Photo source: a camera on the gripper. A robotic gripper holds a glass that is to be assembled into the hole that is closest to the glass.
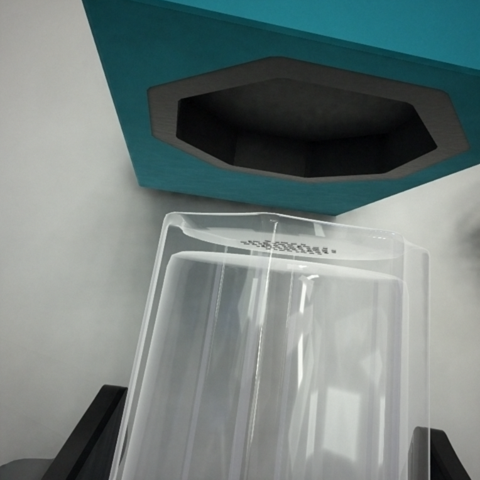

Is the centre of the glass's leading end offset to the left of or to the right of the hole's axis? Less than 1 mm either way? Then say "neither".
neither

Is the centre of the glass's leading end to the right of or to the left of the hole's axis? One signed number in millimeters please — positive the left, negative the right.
-0.4

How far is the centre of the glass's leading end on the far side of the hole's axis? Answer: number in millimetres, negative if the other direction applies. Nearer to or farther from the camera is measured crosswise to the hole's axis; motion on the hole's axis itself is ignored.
-7.2

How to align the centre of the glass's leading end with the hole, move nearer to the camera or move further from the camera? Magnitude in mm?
7.2 mm further

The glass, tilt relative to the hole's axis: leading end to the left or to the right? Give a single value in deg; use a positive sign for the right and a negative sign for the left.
0

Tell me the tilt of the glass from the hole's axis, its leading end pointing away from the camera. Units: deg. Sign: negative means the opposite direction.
-1
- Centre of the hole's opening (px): (297, 142)
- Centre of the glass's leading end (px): (288, 236)
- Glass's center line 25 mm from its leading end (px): (278, 331)
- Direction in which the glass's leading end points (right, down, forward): [0.12, -0.99, 0.10]
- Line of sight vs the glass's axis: 83 deg
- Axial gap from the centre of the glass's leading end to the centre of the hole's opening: 28.5 mm
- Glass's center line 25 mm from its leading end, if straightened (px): (278, 331)
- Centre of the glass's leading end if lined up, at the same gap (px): (286, 239)
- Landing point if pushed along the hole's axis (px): (300, 133)
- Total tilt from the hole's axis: 1 deg
